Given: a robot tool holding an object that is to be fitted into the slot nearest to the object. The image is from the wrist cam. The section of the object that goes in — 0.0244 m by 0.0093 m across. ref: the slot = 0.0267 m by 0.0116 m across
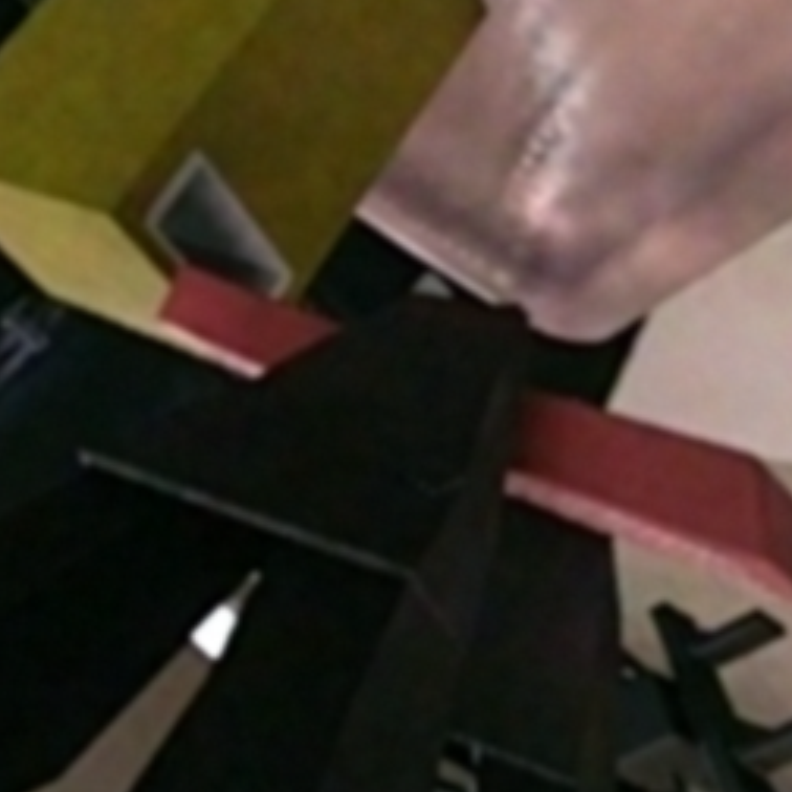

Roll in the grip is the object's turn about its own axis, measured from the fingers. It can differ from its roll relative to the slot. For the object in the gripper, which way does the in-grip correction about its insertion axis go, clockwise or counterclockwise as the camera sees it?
clockwise
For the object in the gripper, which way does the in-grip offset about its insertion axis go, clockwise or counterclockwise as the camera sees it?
counterclockwise
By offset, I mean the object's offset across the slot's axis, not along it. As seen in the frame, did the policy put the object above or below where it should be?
Below
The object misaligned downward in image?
Yes
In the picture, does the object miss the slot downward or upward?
It misses downward in the picture.
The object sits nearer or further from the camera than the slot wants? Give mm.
Nearer, 4.6 mm.
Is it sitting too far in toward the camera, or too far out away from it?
Too far in toward the camera
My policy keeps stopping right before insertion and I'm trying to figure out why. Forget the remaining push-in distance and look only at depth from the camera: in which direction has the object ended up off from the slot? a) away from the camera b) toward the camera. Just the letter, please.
b
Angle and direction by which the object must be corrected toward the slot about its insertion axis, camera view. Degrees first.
13° clockwise
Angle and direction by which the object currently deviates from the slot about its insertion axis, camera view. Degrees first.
13° counterclockwise
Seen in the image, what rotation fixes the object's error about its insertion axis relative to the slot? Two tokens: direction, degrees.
clockwise 13
